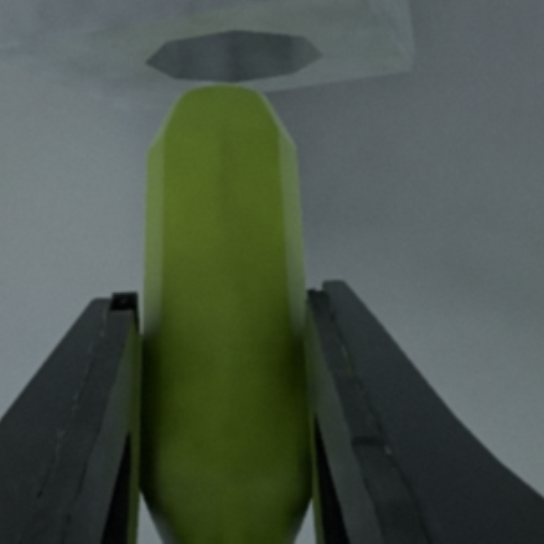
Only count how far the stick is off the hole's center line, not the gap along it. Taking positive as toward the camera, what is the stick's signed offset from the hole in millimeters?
-1.7 mm
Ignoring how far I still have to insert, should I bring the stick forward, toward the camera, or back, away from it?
I should bring it forward.
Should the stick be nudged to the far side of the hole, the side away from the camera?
No
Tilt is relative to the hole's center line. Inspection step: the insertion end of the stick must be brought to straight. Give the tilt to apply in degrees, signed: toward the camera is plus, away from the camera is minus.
10°
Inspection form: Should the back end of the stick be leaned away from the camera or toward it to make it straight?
The back end should be leaned 10° away from the camera.
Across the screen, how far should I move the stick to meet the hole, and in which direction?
2.2 mm to the right
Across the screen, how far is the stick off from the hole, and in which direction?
2.2 mm to the left
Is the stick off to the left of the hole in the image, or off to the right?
It's off to the left.
